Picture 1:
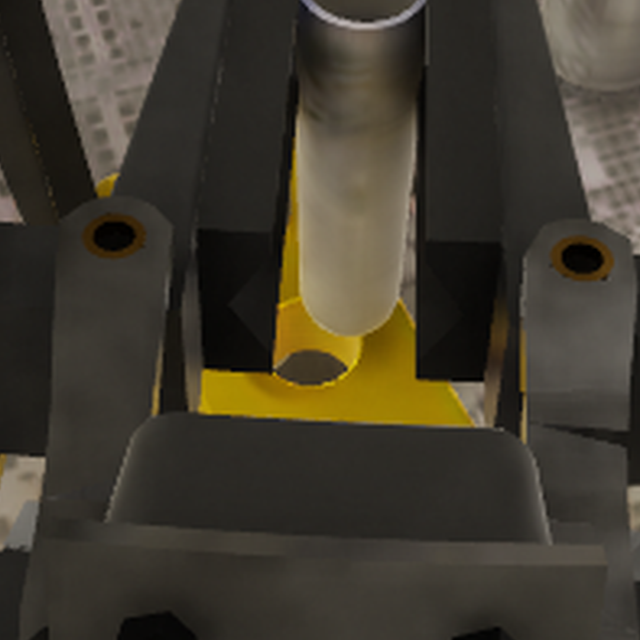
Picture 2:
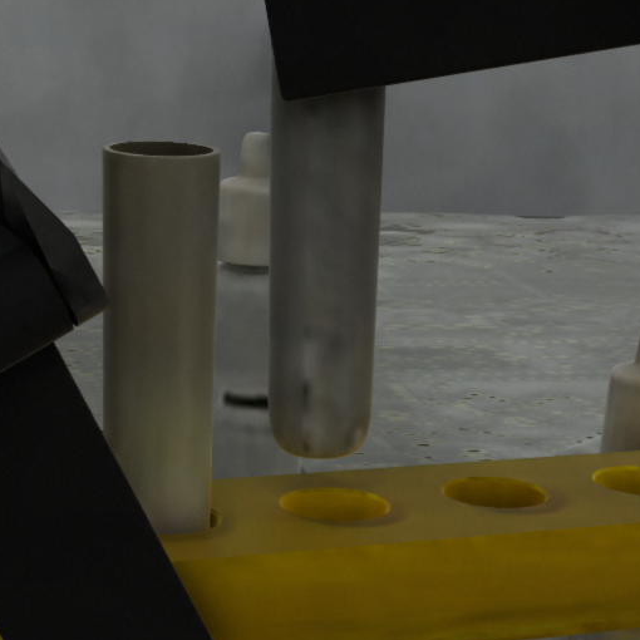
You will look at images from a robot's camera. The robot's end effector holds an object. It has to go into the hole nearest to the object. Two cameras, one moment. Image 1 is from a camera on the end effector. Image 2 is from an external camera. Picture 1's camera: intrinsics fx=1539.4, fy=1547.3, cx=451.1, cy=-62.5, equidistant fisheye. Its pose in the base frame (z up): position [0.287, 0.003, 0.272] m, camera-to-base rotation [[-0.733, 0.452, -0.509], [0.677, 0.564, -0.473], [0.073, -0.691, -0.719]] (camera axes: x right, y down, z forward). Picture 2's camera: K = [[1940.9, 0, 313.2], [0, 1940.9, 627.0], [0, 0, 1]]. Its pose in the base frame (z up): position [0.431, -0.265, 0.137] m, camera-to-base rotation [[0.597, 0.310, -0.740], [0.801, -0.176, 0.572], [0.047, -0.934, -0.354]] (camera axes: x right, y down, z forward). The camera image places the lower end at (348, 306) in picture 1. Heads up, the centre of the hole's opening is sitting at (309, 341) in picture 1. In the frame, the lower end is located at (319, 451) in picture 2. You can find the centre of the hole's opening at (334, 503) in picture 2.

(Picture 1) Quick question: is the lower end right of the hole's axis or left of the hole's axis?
Right

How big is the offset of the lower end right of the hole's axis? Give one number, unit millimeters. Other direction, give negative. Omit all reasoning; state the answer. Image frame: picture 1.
6.2

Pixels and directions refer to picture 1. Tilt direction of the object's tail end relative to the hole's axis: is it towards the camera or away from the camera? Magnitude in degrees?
1 degree away

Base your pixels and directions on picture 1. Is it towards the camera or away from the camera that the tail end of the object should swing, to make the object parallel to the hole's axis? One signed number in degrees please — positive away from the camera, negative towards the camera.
-1

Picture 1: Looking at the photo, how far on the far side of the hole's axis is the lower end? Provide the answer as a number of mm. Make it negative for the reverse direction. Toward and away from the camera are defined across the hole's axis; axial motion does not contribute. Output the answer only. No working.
3.2

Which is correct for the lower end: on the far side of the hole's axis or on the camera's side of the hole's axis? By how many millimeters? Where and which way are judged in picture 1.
3.2 mm to the far side
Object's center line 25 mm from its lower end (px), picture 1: (352, 217)
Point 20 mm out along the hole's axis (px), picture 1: (309, 277)
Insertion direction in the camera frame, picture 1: [-0.07, 0.69, 0.72]
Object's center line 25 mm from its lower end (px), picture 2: (323, 288)
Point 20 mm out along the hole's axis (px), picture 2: (341, 374)
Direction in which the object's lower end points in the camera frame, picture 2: [-0.02, 0.94, 0.35]
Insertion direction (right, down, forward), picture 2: [-0.05, 0.93, 0.35]
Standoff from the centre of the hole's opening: 6.3 mm
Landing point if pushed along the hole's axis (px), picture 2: (317, 490)
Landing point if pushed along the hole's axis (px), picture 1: (348, 325)
